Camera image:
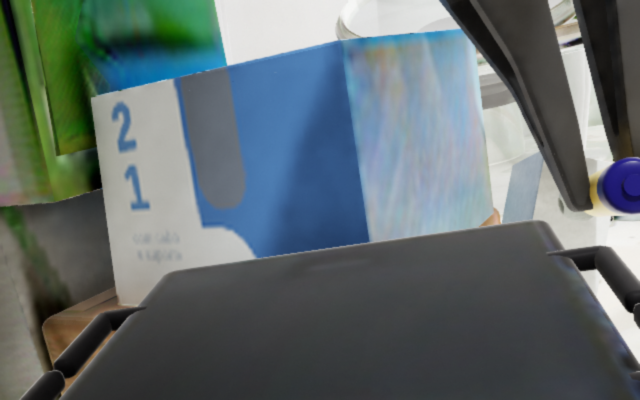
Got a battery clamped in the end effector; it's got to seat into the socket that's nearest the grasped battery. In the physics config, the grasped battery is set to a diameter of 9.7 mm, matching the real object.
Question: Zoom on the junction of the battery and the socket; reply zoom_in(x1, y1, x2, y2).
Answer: zoom_in(480, 120, 640, 280)
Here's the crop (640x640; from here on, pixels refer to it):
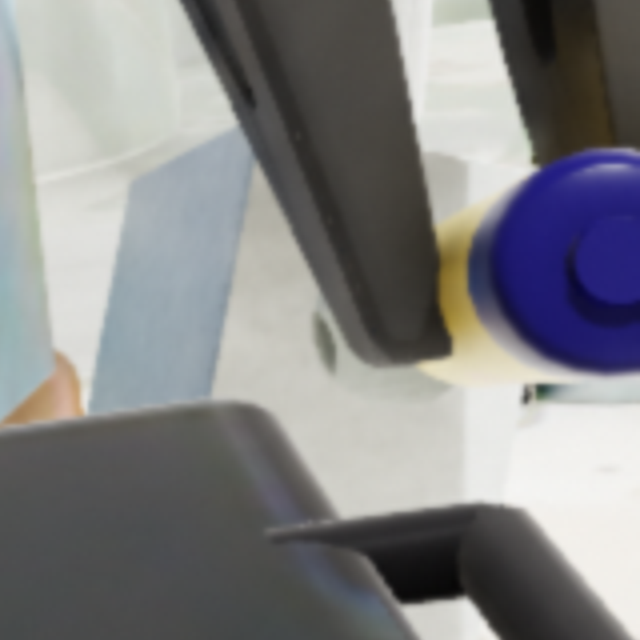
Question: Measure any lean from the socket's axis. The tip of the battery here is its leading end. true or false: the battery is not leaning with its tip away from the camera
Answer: false
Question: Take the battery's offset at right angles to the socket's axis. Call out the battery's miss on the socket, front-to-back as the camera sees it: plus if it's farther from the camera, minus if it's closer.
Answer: -3.1 mm
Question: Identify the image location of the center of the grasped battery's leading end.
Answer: x=475, y=301
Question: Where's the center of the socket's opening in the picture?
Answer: x=394, y=326
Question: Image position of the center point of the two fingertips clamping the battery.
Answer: x=527, y=346
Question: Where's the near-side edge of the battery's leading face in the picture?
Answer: x=386, y=323
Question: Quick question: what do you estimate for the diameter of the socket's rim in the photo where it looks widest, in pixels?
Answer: 167
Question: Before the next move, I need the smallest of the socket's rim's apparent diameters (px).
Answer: 160
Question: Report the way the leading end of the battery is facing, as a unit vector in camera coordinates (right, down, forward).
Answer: [0.28, 0.03, 0.96]
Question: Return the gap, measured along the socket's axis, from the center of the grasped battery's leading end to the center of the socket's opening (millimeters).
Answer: 19.9
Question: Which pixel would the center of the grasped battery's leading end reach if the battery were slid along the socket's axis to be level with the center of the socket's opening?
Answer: x=347, y=332
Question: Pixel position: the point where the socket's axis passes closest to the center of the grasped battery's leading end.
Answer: x=529, y=294
